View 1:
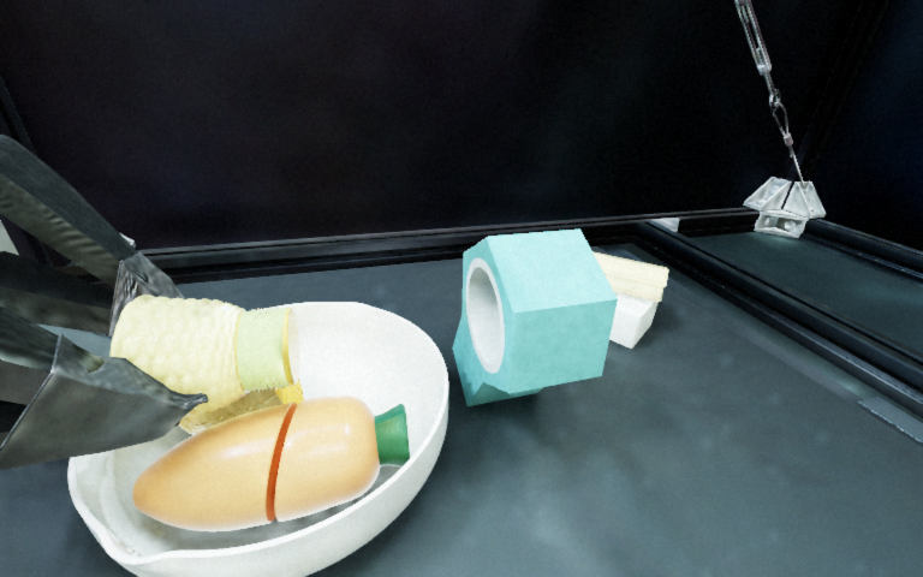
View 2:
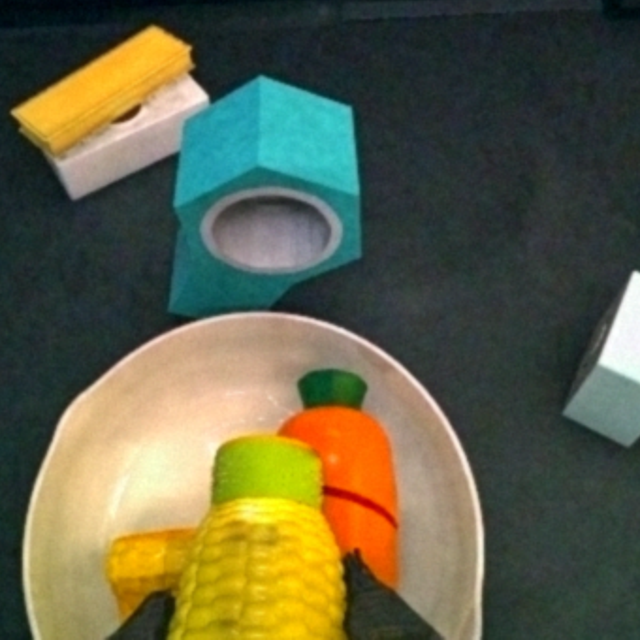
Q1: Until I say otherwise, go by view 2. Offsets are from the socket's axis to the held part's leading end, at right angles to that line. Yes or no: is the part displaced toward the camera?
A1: No
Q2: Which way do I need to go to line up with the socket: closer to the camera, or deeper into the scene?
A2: Closer to the camera.
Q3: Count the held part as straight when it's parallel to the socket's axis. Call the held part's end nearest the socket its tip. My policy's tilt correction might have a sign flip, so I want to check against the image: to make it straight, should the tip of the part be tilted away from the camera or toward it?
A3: The tip should be tilted toward the camera.
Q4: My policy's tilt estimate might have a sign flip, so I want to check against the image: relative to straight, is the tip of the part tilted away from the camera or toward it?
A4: The tip is tilted away from the camera.
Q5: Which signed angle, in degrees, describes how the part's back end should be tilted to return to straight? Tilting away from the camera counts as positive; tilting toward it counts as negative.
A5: +2°
